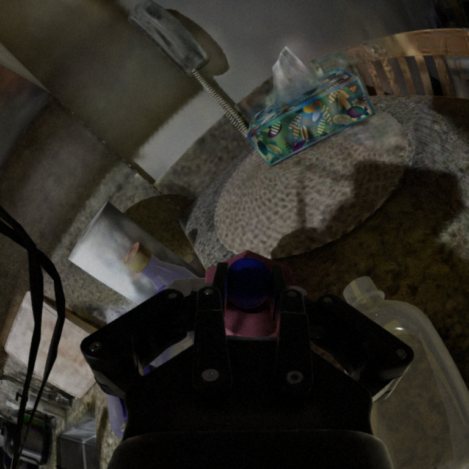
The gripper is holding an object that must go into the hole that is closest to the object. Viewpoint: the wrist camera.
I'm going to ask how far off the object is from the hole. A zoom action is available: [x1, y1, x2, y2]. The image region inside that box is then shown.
[200, 240, 310, 350]
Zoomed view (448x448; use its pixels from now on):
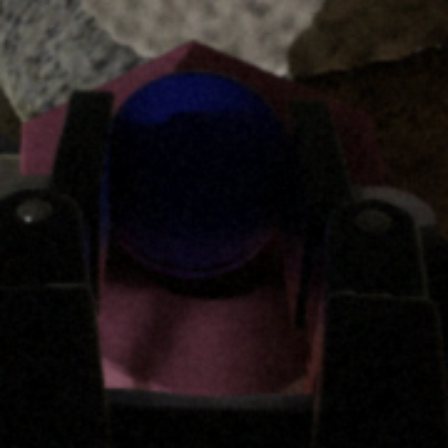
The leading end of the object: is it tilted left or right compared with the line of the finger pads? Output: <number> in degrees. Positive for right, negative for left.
-0.3
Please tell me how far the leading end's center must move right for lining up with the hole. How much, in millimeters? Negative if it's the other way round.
3.6
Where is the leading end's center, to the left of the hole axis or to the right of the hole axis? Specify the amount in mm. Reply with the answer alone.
3.6 mm left
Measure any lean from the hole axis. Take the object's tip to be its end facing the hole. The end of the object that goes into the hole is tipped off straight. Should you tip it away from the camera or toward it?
toward
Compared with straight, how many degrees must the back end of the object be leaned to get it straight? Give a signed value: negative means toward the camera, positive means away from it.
+2.4°
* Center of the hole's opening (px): [210, 210]
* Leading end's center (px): [192, 197]
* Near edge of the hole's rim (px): [193, 298]
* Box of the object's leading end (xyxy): [104, 122, 279, 278]
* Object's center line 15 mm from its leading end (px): [197, 156]
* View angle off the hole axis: 28.0°
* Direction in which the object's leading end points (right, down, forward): [0.00, 0.64, 0.77]
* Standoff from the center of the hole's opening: 4.7 mm
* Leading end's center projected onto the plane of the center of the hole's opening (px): [190, 209]
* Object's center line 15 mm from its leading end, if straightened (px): [200, 153]
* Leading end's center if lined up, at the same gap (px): [213, 198]
